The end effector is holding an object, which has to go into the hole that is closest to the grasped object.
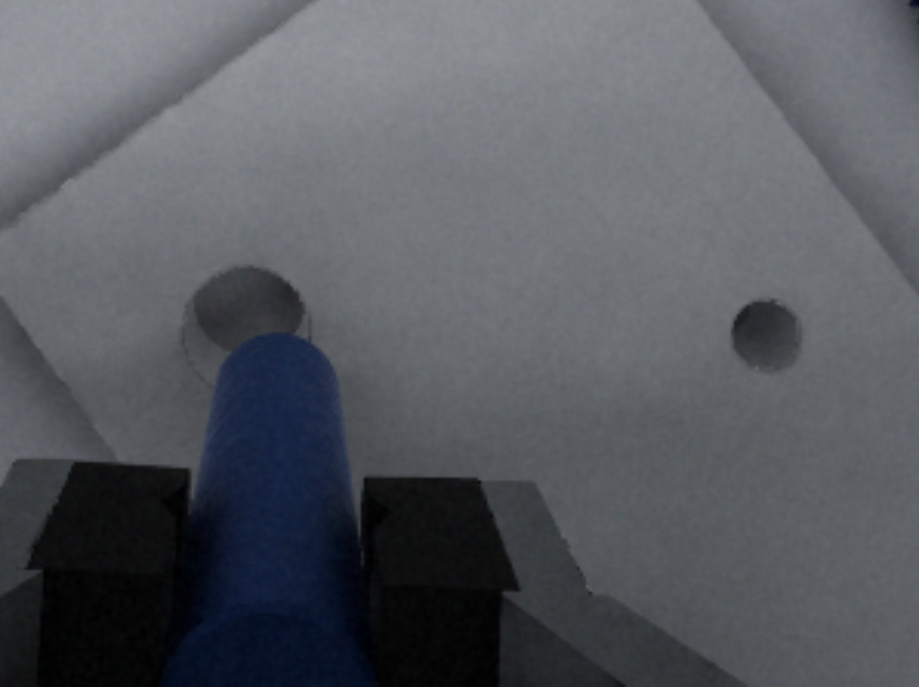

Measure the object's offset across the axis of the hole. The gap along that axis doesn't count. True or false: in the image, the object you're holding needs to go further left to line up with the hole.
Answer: True

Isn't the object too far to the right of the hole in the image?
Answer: Yes

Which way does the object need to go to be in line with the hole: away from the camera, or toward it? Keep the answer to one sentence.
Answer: It needs to go toward the camera.
